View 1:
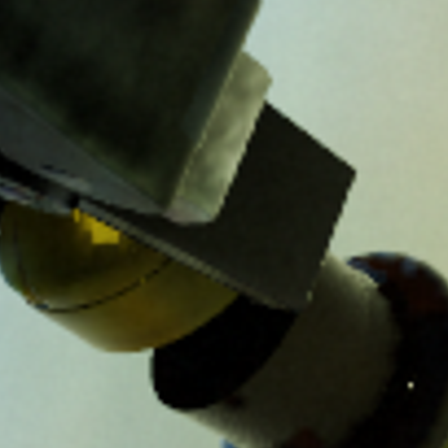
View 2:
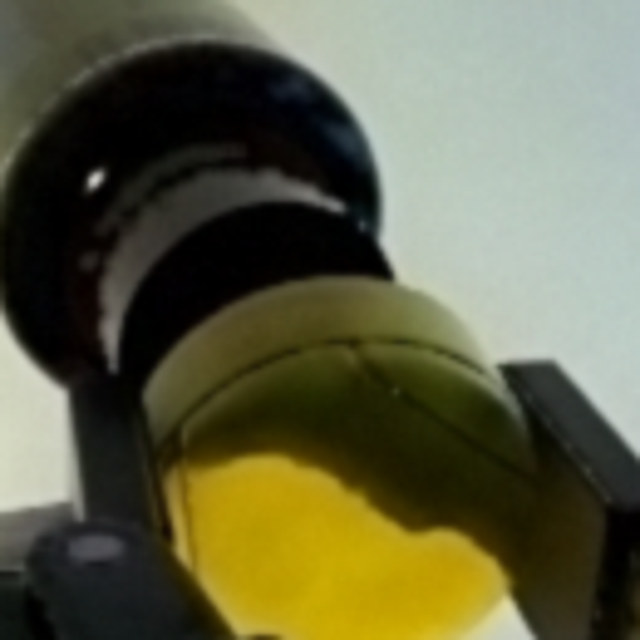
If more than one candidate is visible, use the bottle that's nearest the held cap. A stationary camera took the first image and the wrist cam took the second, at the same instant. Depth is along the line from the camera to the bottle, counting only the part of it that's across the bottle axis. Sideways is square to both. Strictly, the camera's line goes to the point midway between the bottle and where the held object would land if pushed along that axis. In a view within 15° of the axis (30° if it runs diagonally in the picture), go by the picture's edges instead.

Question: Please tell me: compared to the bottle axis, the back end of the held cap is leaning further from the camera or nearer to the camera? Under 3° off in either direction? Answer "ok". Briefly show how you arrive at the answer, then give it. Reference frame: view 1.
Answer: If it were straight, the held cap would be seen about 63° from end-on
It's seen about 56° from end-on
Its back end leans 63 - 56 = 7° nearer to the camera, so its leading end points further from the camera
Answer: Nearer

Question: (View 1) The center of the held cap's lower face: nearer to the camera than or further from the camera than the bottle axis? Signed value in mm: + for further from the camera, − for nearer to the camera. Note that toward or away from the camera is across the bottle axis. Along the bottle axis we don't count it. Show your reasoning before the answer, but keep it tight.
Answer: View 1: leading end at (180, 234), bottle at (228, 309)
View 2: leading end at (317, 439), bottle at (261, 338)
Let g be the gap along the axis, d the offset away from view 1's camera, and s the offset downward in view 1
s ≈ -5.1 mm
In view 1 it looks 12.0 mm out along the axis: 0.85 g + 0.52 d + 0.01 s = 12.0
In view 2 it looks -1.2 mm across the axis (right is positive): 0.66 d + 0.75 s = -1.2
Solving: g = 11.7 mm, d = 4.0 mm
Answer: 4.0

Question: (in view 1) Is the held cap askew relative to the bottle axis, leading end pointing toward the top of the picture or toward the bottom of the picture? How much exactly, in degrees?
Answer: 7° down

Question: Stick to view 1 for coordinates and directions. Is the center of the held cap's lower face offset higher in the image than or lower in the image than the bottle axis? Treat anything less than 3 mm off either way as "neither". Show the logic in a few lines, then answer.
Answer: Leading end at (180, 234), bottle at (228, 309)
Gap along the axis ≈ 11.8 mm
Pushed straight on, it lands at (237, 274)
Its miss has a component of 34.3 px toward the top of the picture
Scale that way ≈ 6.79 px/mm
Offset = 34.3 / 6.79 = 5.1 mm
Answer: Higher

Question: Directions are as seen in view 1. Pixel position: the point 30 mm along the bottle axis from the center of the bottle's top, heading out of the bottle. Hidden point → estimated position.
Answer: (64, 200)

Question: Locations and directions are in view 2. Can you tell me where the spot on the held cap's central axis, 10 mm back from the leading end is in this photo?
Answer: (336, 500)

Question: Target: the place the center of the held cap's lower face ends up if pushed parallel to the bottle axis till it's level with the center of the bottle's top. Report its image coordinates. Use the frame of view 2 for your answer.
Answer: (279, 383)
